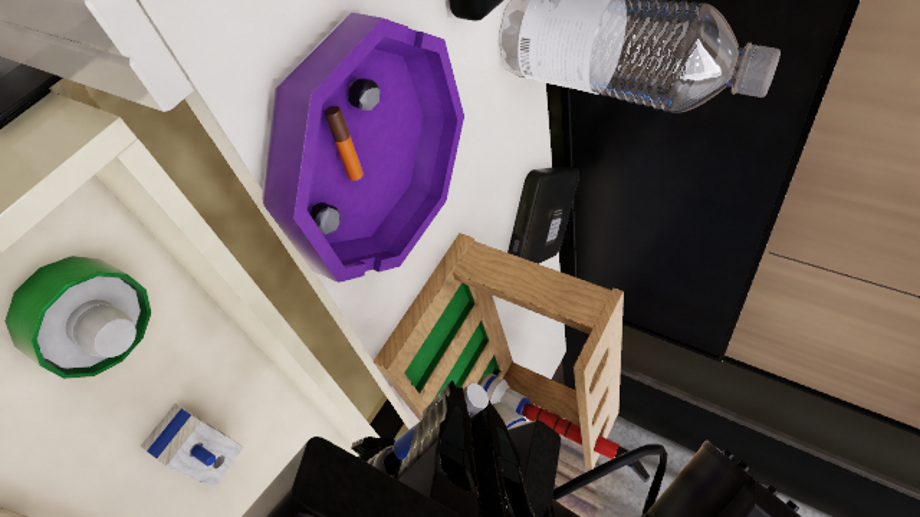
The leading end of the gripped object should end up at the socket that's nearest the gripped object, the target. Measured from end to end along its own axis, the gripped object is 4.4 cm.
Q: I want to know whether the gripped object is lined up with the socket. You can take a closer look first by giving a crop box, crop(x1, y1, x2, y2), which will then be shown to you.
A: crop(340, 367, 490, 517)
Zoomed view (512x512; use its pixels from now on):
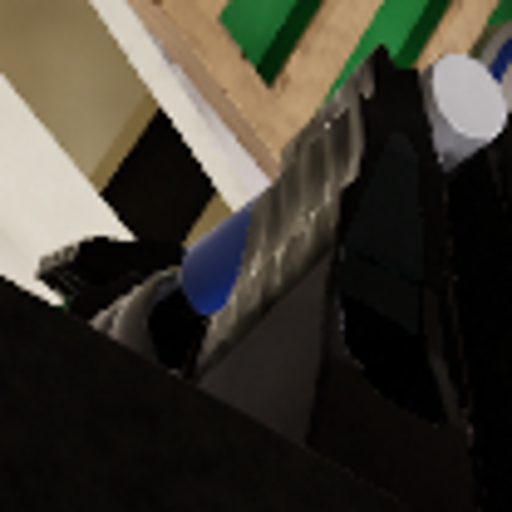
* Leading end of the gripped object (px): [211, 282]
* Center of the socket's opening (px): [195, 327]
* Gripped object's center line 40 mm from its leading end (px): [443, 113]
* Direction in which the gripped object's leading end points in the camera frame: [-0.60, 0.58, 0.56]
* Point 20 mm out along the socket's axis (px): [268, 279]
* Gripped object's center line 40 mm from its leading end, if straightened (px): [378, 167]
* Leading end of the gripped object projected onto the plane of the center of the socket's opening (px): [176, 306]
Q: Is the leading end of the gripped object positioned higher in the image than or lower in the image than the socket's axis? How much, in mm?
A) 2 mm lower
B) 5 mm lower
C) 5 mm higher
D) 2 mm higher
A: D
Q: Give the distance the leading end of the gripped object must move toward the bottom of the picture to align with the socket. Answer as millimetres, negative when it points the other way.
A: 2
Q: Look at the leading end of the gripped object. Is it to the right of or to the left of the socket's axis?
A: Left
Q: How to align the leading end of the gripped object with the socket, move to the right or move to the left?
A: Right
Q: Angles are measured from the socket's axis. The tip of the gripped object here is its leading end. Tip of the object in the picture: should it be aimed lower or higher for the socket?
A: higher
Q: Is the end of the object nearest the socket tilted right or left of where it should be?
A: left
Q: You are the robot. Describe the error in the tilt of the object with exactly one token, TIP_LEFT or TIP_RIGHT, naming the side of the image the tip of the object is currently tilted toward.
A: TIP_LEFT
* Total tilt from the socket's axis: 14°
